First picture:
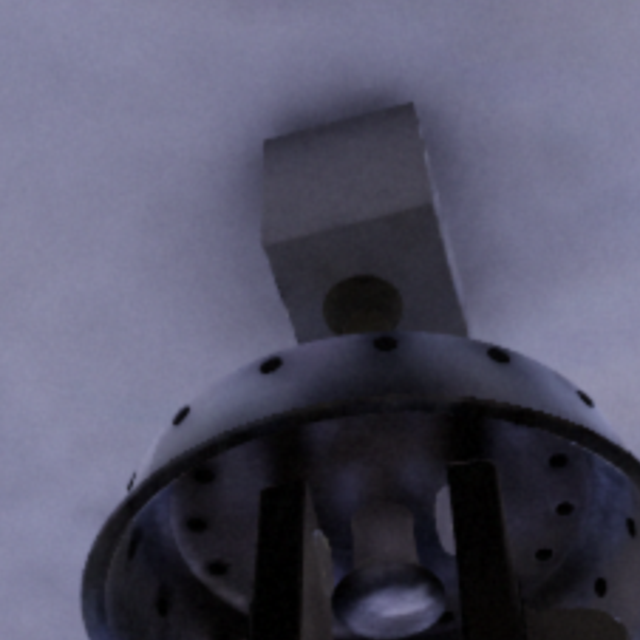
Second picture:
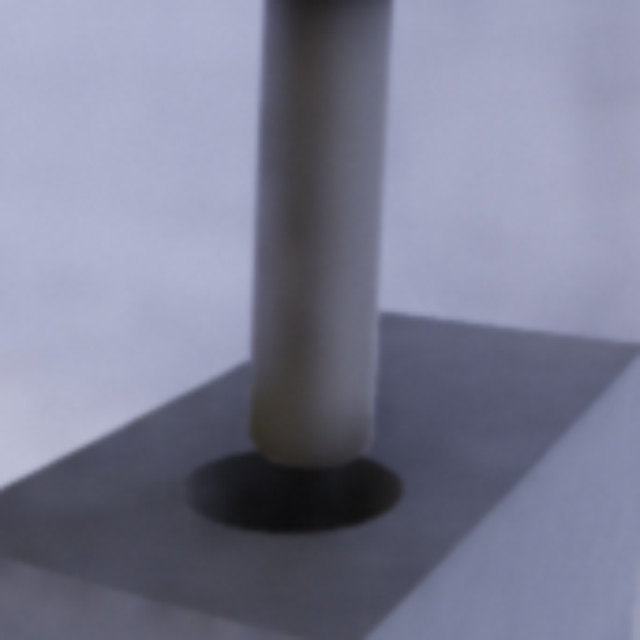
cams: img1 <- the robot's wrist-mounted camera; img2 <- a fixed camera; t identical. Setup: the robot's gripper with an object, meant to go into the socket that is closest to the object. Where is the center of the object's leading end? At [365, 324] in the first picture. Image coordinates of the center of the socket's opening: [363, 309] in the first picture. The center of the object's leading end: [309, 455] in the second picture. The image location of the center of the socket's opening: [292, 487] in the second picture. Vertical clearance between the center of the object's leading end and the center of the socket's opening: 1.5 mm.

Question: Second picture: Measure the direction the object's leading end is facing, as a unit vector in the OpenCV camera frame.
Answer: [-0.05, 0.99, 0.14]

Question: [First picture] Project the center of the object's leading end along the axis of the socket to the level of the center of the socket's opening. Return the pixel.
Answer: [365, 318]

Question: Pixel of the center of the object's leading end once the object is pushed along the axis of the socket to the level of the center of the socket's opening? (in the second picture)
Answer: [309, 477]

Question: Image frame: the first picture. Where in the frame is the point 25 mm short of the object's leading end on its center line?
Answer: [374, 429]

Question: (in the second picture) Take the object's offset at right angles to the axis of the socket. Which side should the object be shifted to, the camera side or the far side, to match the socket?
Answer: The camera side, 2 mm.

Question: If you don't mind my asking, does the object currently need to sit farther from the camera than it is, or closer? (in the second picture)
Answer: closer

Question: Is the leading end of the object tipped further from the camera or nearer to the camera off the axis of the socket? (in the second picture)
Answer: nearer

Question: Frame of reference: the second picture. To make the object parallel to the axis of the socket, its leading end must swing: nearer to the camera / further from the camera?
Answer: further

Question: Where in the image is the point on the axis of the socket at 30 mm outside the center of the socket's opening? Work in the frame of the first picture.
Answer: [373, 426]

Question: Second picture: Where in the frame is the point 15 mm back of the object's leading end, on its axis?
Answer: [318, 216]
